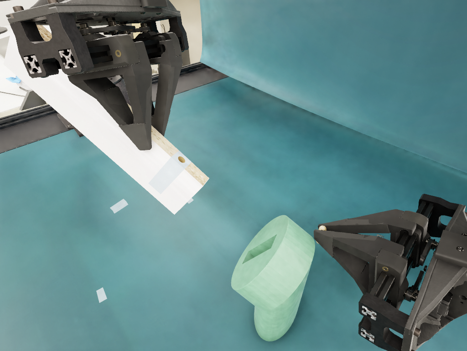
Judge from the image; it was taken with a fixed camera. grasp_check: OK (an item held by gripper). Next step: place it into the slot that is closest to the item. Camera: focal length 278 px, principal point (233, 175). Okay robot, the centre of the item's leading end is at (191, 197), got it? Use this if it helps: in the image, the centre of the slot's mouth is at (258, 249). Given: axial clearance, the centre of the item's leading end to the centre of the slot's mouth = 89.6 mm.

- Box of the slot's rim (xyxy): [242, 234, 276, 264]
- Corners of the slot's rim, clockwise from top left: (248, 251), (276, 234), (271, 248), (242, 264)
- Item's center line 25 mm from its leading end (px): (173, 180)
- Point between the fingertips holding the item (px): (150, 140)
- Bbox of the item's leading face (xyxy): [174, 178, 209, 214]
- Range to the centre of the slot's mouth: 30.4 cm
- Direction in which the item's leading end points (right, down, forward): [0.73, 0.68, 0.11]
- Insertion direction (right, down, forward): [0.77, 0.63, 0.07]
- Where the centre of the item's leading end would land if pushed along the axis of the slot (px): (257, 250)

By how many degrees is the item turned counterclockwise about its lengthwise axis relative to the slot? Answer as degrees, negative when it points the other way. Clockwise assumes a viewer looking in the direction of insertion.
14

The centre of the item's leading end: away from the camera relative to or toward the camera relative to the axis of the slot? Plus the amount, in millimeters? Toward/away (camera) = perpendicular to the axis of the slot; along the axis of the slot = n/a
Can't tell exactly from this view: probably between 5 mm toward and 10 mm away. I'd look again from closer, or from another side.

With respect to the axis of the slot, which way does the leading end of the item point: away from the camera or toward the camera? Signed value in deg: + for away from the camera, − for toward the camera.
3

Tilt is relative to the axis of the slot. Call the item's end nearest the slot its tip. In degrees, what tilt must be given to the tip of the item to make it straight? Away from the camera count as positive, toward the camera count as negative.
-3°

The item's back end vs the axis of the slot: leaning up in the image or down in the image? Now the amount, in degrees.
Up, 3°

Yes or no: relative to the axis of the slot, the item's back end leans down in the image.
No
